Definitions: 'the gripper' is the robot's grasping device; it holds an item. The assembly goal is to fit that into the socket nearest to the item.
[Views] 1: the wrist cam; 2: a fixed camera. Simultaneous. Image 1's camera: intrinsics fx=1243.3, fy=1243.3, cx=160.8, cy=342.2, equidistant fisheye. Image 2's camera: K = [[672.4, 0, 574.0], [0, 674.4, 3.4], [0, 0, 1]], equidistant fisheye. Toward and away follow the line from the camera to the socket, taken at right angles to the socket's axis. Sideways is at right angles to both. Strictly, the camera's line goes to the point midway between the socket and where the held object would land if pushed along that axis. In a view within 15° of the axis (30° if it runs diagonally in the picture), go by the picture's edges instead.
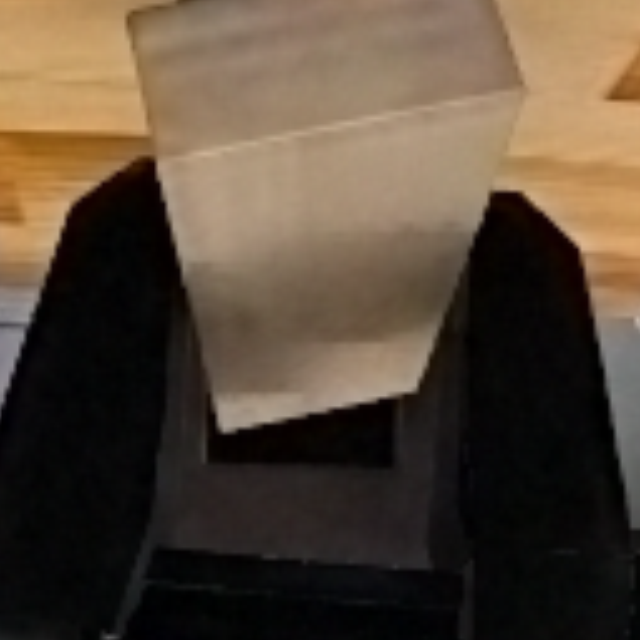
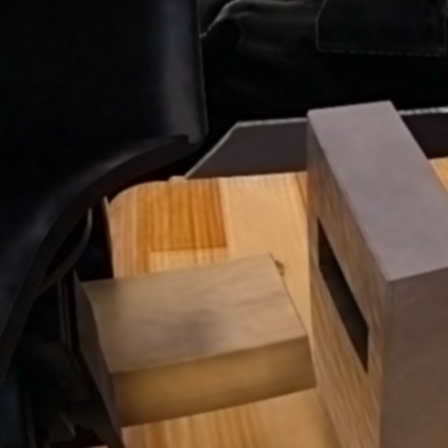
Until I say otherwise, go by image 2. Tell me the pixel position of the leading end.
(293, 316)

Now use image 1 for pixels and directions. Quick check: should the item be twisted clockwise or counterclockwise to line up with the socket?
clockwise

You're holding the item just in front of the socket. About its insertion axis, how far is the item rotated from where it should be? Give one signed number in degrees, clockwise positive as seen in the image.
-14°

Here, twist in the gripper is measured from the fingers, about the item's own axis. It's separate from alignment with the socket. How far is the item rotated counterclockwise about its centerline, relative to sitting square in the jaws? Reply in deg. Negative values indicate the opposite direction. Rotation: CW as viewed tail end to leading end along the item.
+17

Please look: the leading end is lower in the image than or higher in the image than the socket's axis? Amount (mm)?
Higher, 4.6 mm

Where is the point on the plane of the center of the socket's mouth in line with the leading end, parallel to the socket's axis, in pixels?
(307, 382)

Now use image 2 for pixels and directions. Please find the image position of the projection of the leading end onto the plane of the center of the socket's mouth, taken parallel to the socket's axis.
(339, 306)

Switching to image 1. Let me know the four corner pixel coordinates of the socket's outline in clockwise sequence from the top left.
(204, 357), (404, 362), (403, 467), (199, 462)

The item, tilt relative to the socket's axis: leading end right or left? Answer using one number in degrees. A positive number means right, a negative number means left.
0

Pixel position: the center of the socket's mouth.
(303, 412)

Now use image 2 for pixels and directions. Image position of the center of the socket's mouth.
(340, 294)

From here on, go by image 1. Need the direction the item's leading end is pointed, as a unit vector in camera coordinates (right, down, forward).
[0.09, 0.27, 0.96]

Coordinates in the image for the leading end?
(308, 365)

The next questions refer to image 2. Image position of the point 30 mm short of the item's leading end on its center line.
(150, 341)

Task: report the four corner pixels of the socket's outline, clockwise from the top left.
(317, 215), (368, 327), (367, 376), (318, 267)

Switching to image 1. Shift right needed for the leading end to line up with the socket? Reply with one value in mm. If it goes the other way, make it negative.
-0.7

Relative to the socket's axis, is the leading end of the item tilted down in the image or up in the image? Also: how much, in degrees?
0 degrees
